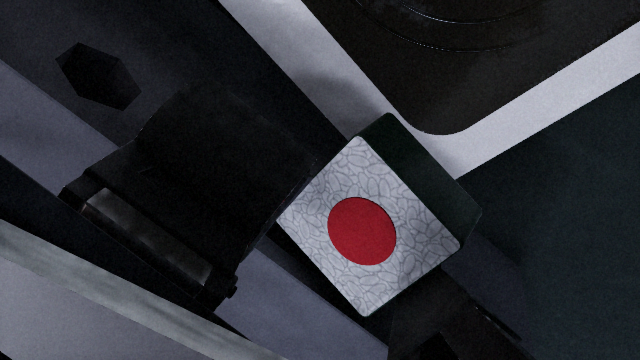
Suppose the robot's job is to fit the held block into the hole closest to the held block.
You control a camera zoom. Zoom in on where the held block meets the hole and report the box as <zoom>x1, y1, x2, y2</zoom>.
<zoom>230, 90, 500, 360</zoom>
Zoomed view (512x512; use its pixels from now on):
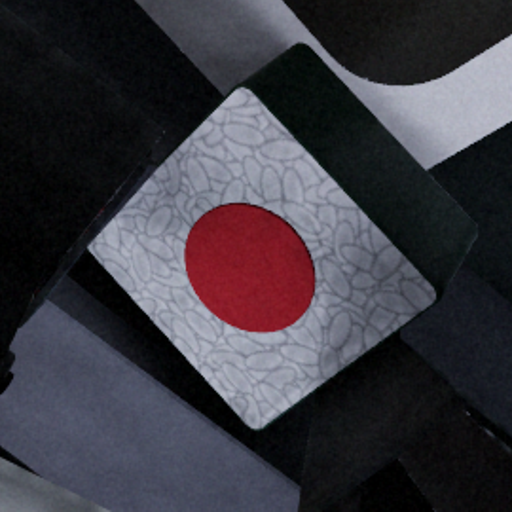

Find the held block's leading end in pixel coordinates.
(198, 306)

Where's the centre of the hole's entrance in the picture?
(166, 291)

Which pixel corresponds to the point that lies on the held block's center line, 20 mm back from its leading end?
(285, 230)

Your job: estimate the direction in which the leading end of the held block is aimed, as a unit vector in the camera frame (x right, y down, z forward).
[-0.59, 0.59, 0.56]

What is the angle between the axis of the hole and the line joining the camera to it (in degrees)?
55

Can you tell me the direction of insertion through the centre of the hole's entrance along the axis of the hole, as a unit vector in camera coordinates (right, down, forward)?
[-0.64, 0.57, 0.51]

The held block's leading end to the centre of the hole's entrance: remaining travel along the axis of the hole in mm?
4.7 mm

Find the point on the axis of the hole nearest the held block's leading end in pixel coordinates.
(186, 275)

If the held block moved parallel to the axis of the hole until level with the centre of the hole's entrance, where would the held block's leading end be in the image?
(177, 322)

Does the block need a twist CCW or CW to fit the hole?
It needs a 20° twist CCW.

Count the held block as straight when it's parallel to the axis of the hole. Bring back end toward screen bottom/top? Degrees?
Toward screen bottom, 2°

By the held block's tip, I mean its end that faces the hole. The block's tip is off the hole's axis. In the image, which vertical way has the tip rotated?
Down

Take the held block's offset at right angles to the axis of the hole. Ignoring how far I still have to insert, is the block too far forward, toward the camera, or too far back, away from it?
It's too far forward.

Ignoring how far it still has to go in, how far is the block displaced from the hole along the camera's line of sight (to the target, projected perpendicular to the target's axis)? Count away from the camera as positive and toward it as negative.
-2.8 mm

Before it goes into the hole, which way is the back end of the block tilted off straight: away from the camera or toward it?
The back end is tilted 3° toward the camera.

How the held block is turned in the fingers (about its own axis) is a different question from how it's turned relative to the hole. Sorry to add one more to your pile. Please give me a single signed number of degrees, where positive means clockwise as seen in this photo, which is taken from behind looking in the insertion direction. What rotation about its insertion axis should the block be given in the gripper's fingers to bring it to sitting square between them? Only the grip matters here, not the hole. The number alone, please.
-14
